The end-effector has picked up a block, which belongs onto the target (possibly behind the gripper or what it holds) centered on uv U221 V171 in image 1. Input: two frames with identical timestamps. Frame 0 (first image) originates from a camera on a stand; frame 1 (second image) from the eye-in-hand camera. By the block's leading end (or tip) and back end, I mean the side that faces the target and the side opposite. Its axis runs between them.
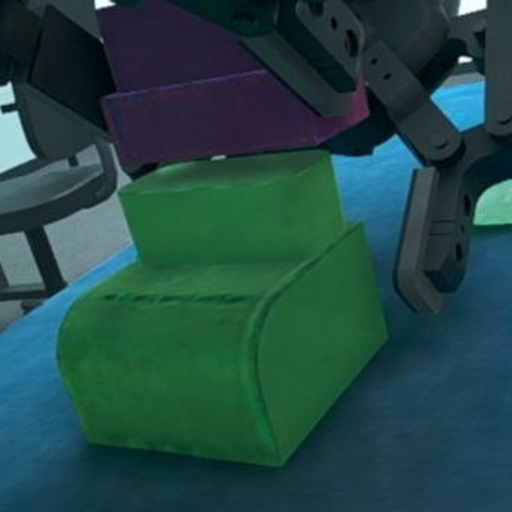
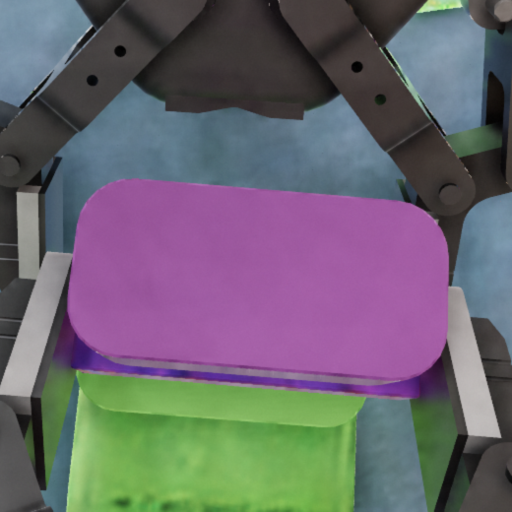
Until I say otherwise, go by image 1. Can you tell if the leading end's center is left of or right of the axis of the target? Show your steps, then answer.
Leading end at (243, 142), target at (221, 171)
Gap along the axis ≈ 5.4 mm
Pushed straight on, it lands at (248, 161)
Its miss has a component of 28.5 px right
Scale that way ≈ 3.65 px/mm
Offset = 28.5 / 3.65 = 7.8 mm
=> right

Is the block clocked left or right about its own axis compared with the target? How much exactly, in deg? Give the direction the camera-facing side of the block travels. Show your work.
Across its leading end, its midline runs from (155, 152) to (344, 131)
Matched to the target, that would run from (154, 152) to (344, 130)
So it's rolled about 0°
=> 0°

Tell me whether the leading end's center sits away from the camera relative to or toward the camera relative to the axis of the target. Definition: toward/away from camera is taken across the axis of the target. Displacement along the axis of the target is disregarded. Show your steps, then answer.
Leading end at (243, 142), target at (221, 171)
Gap along the axis ≈ 5.4 mm
Pushed straight on, it lands at (248, 161)
Its miss has a component of 3.1 px away from the camera
Scale that way ≈ 0.74 px/mm
Offset = 3.1 / 0.74 = 4.2 mm
=> away

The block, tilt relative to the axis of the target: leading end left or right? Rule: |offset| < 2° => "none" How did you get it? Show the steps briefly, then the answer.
Leading end at (243, 142)
30 mm back along its center line: (213, 30)
If it were straight, that would be at (214, 30)
The difference has a component of 0.4 px left
At about 3.84 px/mm, that's 0.4 / 3.84 = 0.1 mm
Its back end leans asin(0.1 / 30) = 0° that way
=> none
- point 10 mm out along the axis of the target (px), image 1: (211, 135)
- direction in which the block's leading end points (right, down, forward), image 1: [0.21, 0.90, 0.38]
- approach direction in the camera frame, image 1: [0.20, 0.90, 0.38]
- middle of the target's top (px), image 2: (225, 347)
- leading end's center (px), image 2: (246, 306)
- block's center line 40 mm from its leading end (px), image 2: (257, 279)
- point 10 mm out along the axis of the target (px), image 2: (226, 343)
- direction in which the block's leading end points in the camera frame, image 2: [-0.02, 0.27, 0.96]
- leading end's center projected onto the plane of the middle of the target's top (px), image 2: (245, 309)

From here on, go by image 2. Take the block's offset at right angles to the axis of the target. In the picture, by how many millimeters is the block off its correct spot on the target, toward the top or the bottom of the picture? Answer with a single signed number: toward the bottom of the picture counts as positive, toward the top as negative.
-7.8 mm
